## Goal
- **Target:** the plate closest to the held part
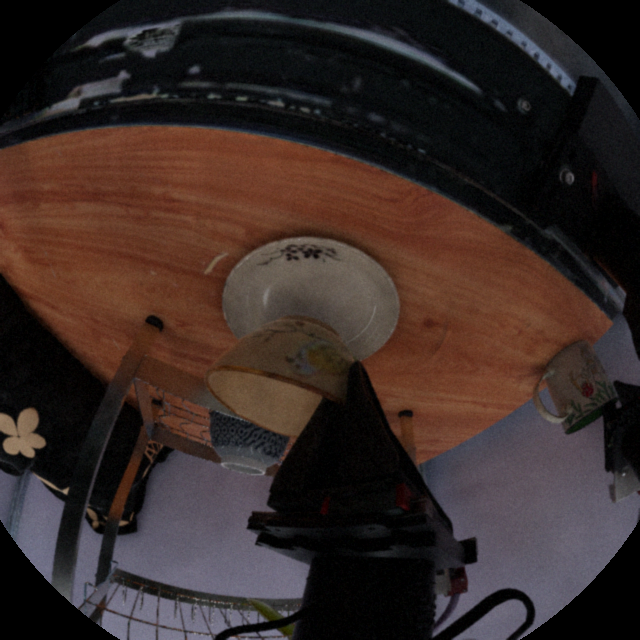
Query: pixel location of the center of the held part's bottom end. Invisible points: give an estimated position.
(306, 340)

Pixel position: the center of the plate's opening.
(310, 319)

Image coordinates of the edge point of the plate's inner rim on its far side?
(305, 367)

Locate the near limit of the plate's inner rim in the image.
(319, 243)

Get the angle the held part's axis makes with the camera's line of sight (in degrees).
55 degrees

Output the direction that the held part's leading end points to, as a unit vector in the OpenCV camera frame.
[0.23, -0.73, 0.64]

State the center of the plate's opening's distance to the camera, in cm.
21.9 cm

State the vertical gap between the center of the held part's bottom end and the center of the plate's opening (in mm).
23.6 mm

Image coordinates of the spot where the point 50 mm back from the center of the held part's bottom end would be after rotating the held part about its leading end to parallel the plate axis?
(300, 396)

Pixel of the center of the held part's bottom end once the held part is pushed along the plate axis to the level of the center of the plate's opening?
(308, 319)

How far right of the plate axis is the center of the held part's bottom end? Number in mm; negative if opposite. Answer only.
-1.7

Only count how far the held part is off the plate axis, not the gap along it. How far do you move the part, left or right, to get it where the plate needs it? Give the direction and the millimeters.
1.7 mm right

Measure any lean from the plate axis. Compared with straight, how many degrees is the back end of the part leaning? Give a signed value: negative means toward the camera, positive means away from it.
+5°

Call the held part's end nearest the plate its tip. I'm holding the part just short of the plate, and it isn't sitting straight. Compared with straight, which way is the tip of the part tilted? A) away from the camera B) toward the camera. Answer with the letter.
B

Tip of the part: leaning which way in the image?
Right

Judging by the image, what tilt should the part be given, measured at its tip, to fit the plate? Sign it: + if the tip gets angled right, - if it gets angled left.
-10°

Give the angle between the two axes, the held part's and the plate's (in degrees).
11 degrees
